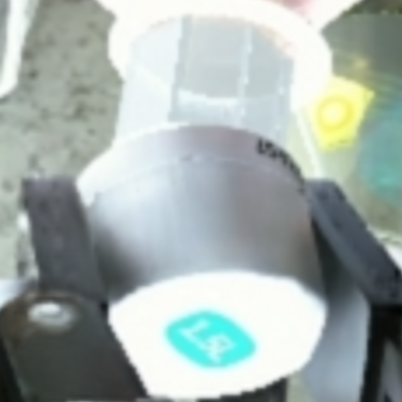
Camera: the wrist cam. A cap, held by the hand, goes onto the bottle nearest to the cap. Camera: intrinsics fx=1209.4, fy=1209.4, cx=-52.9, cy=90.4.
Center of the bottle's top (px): (194, 168)
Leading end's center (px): (185, 200)
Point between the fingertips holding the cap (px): (170, 243)
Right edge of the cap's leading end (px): (303, 195)
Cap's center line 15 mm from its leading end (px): (201, 292)
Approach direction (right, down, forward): [0.22, -0.84, 0.49]
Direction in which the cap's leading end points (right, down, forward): [0.00, -0.72, 0.69]
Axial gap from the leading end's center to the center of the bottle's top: 9.2 mm
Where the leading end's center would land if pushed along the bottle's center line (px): (193, 141)
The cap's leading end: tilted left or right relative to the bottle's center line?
Left
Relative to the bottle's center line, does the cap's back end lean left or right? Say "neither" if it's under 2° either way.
Right
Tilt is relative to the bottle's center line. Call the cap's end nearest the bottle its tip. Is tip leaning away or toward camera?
away
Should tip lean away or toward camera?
toward
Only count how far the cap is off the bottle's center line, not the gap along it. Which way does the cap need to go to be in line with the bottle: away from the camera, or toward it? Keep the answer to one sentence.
It needs to go away from the camera.
